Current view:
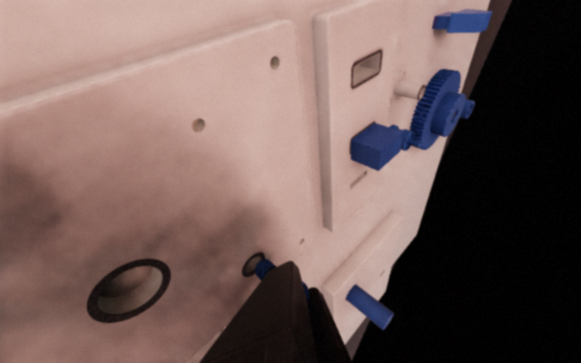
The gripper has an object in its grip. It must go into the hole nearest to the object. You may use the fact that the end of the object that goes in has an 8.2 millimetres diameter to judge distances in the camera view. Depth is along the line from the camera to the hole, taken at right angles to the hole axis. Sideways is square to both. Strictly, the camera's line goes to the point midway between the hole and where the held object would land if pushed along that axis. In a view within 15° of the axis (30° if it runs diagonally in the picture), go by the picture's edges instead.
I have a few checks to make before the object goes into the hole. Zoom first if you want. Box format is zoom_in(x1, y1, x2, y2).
zoom_in(210, 190, 310, 290)
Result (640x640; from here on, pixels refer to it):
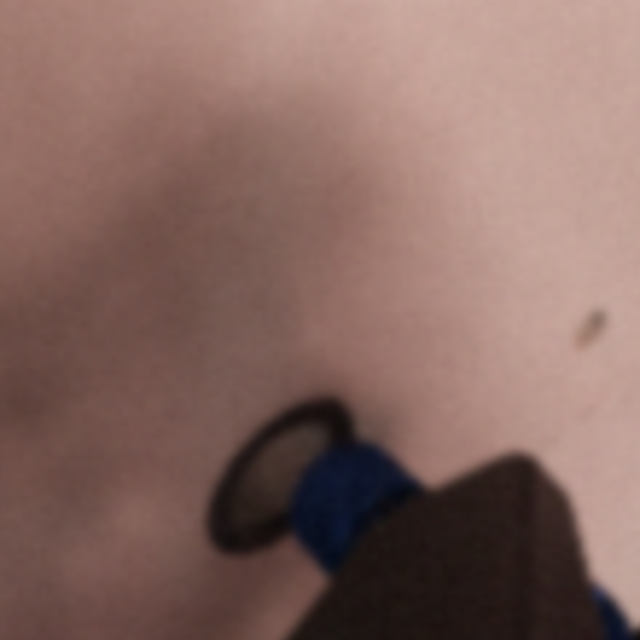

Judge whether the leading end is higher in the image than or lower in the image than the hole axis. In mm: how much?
1.8 mm higher

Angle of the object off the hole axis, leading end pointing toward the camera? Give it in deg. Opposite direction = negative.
-27

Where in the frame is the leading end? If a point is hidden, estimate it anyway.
[344, 497]

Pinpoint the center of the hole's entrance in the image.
[283, 478]

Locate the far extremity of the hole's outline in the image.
[308, 501]

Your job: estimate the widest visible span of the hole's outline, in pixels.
134

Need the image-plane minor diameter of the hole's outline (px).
68

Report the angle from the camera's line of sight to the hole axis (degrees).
58

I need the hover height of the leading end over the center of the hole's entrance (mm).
4.6

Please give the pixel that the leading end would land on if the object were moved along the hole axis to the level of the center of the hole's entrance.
[302, 457]
